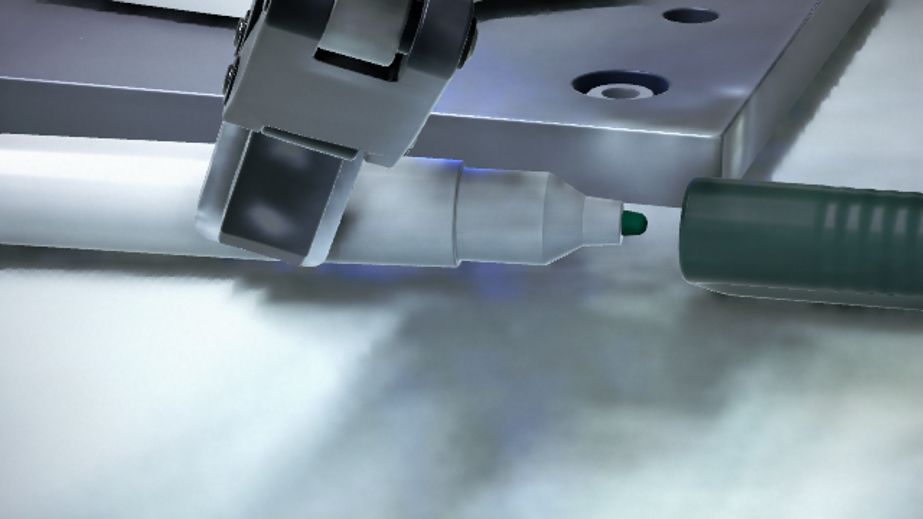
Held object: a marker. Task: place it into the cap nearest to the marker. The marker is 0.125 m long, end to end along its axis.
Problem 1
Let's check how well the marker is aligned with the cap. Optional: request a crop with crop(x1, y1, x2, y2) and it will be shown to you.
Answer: crop(480, 50, 750, 320)
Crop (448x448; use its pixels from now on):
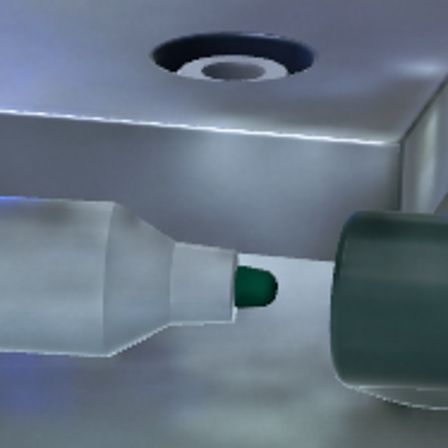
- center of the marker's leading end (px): [277, 289]
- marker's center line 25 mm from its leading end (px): [20, 274]
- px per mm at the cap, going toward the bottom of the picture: 10.4
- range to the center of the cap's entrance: 56.0 cm
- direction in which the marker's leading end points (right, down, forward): [0.99, 0.06, -0.13]
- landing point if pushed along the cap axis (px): [349, 294]

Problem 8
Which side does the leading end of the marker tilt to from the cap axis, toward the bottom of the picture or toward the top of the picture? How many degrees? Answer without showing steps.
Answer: up, 1 deg

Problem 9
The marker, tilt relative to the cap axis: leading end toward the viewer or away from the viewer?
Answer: away

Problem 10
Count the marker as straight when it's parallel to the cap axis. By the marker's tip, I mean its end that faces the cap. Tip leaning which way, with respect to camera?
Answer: Away from the camera.
